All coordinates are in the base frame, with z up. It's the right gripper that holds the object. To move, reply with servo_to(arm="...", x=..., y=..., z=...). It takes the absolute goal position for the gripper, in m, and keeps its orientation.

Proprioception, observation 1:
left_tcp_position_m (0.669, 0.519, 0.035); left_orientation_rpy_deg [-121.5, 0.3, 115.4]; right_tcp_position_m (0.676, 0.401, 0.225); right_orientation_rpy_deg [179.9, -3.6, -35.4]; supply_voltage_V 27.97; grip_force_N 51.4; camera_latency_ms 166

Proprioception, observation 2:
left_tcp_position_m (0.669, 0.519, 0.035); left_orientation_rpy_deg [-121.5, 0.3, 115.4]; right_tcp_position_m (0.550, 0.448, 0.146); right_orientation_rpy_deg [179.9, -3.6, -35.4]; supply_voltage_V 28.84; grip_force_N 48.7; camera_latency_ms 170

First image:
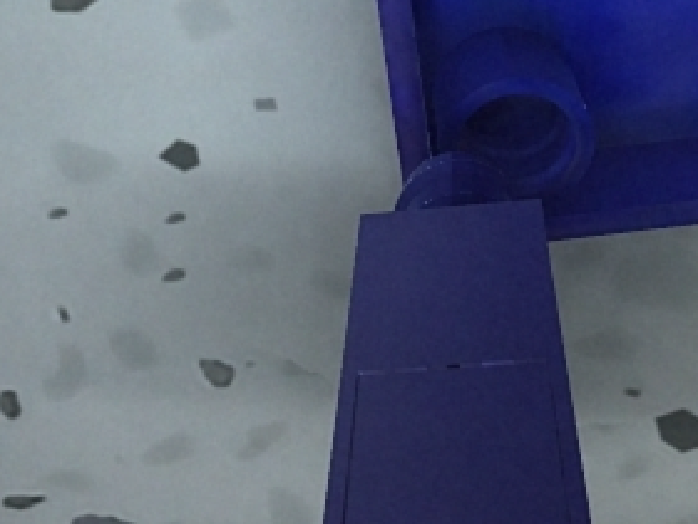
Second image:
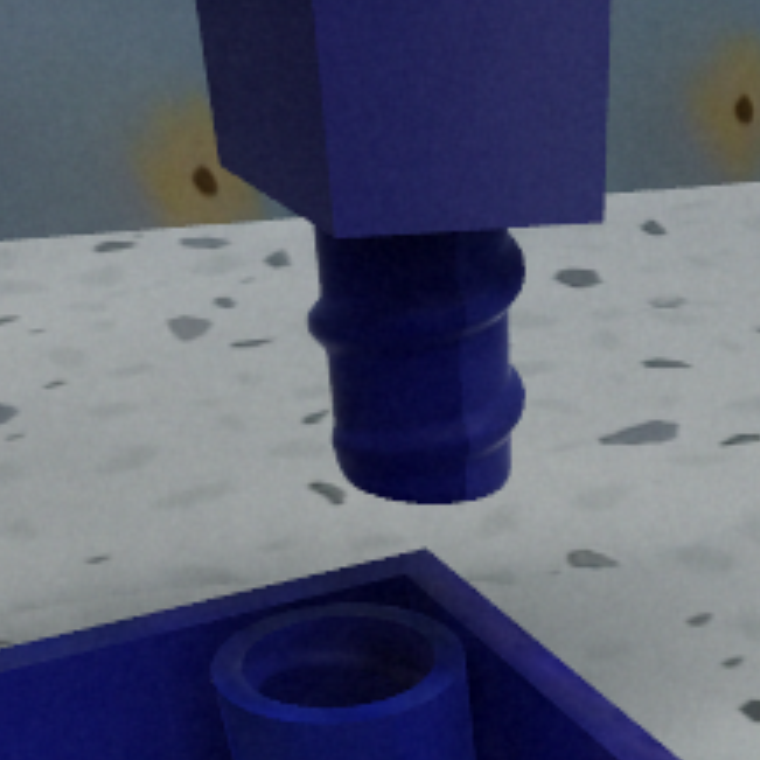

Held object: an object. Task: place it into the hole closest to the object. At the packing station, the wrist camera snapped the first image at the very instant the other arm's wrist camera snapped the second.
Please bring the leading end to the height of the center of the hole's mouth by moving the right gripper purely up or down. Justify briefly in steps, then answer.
Now at (0.550, 0.448, 0.146)
Move by (0.000, 0.000, -0.020)
x: 0.550 + 0.000 = 0.550
y: 0.448 + 0.000 = 0.448
z: 0.146 - 0.020 = 0.126
=> servo_to(arm="right", x=0.550, y=0.448, z=0.126)
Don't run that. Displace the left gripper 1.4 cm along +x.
servo_to(arm="left", x=0.683, y=0.519, z=0.035)
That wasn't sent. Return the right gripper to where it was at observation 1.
servo_to(arm="right", x=0.676, y=0.401, z=0.225)
